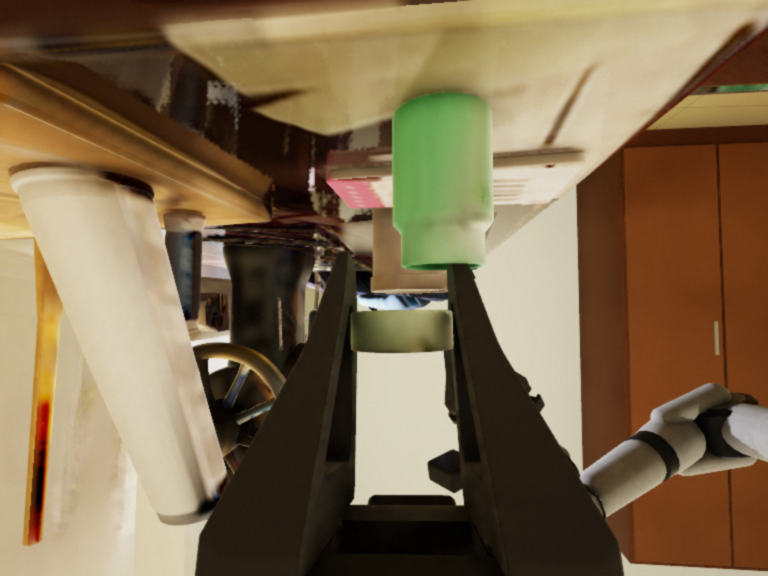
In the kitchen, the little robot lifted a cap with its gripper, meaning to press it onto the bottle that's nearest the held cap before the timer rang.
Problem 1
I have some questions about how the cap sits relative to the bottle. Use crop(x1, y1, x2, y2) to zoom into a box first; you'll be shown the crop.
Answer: crop(240, 150, 530, 440)
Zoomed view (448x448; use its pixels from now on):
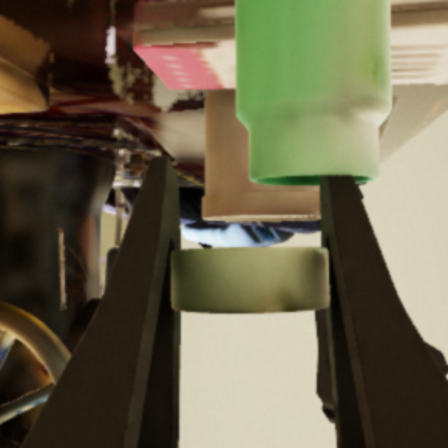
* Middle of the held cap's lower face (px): (249, 248)
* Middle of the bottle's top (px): (313, 180)
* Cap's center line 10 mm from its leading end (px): (250, 302)
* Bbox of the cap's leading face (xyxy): [170, 246, 327, 251]
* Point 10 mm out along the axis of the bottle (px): (313, 232)
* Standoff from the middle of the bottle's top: 13.1 mm
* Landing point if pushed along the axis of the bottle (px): (248, 179)
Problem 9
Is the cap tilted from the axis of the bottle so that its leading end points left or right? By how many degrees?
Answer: Left, 1°
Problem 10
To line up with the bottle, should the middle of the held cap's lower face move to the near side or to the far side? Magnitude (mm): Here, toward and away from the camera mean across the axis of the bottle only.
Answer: Unclear from this view: probably between 4.0 mm to the near side and 9.0 mm to the far side. I'd look again from closer, or from another side.
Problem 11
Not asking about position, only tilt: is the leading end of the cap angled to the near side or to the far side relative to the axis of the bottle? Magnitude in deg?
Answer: Far side, 2°
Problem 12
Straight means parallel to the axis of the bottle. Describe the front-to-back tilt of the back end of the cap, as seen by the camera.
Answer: Leaning toward the camera
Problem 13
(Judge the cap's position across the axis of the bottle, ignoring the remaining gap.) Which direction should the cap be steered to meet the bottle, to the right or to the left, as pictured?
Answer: It should be steered to the right.
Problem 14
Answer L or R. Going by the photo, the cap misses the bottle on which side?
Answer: L
